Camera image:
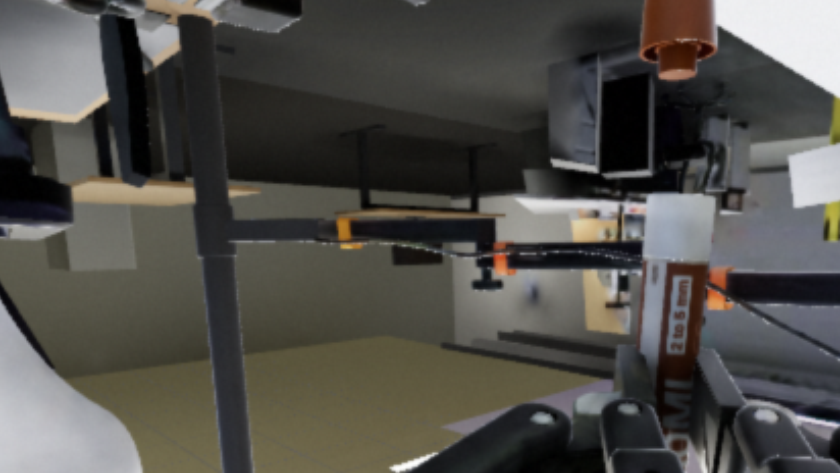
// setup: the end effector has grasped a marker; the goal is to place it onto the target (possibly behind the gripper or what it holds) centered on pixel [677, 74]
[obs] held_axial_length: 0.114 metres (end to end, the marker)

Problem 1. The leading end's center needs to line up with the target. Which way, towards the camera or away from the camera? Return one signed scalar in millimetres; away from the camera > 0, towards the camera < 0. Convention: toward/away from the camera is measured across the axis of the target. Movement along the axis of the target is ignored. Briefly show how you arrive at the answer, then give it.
Leading end at [681, 195], target at [677, 74]
Gap along the axis ≈ 28.5 mm
Pushed straight on, it lands at [684, 82]
Its miss has a component of 8.0 px away from the camera
Scale that way ≈ 1.06 px/mm
Offset = 8.0 / 1.06 = 7.5 mm
Final answer: -7.5
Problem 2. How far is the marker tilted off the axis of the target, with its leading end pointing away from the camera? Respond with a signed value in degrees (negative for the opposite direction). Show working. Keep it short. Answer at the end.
If it were straight, the marker would be seen about 86° from end-on
It's seen about 87° from end-on
Its rear end leans 87 - 86 = 1° away from the camera, so its leading end points towards the camera
Final answer: -1
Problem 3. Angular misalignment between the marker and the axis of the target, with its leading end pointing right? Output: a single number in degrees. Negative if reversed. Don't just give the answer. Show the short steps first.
Leading end at [681, 195]
50 mm back along its center line: [664, 377]
If it were straight, that would be at [676, 379]
The difference has a component of 11.9 px left
At about 3.65 px/mm, that's 11.9 / 3.65 = 3.3 mm
Its rear end leans asin(3.3 / 50) = 4° that way, so its leading end points right
Final answer: +4
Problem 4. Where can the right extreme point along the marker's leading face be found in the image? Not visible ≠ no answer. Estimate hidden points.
[716, 197]
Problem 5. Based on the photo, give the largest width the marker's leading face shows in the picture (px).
68 px
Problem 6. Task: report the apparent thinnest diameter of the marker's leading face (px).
4 px
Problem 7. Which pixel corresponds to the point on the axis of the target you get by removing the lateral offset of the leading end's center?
[673, 193]
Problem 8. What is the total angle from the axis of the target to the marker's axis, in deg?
4 degrees
